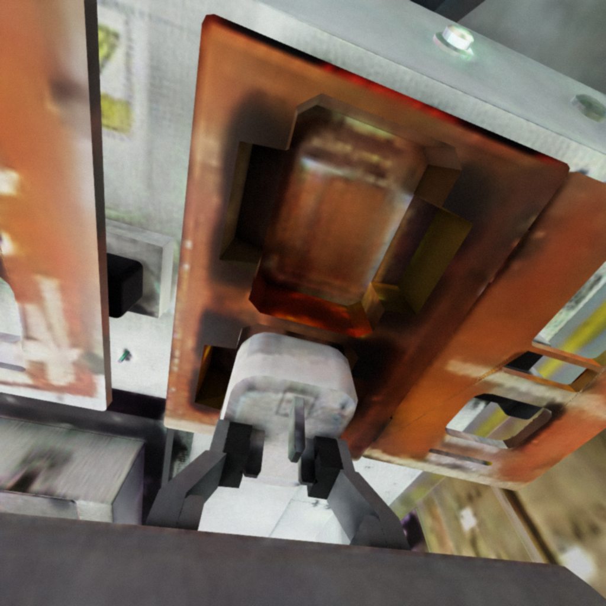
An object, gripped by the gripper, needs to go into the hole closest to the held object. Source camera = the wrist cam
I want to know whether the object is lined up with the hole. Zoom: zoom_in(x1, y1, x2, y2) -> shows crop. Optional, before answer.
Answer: zoom_in(160, 280, 450, 570)
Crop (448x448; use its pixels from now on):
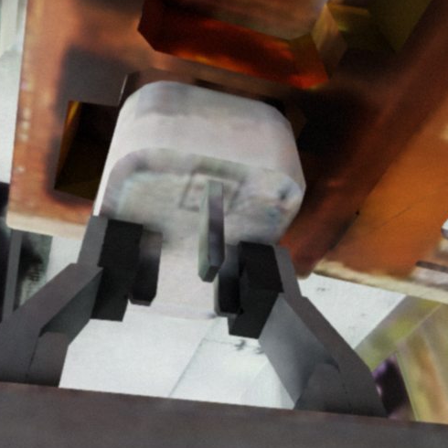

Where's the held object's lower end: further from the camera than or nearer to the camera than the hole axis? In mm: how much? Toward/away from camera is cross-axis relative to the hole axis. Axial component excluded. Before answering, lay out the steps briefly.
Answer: Leading end at [187, 171], hole at [188, 175]
Gap along the axis ≈ 1.2 mm
Pushed straight in, it lands at [188, 168]
Its miss has a component of 6.7 px nearer to the camera
Scale that way ≈ 1.94 px/mm
Offset = 6.7 / 1.94 = 3.5 mm
=> Nearer, 3.5 mm
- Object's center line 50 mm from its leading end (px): [179, 325]
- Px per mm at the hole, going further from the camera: 1.9
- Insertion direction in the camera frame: [-0.01, -0.50, 0.86]
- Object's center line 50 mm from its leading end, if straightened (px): [175, 325]
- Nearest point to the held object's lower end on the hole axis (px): [188, 177]
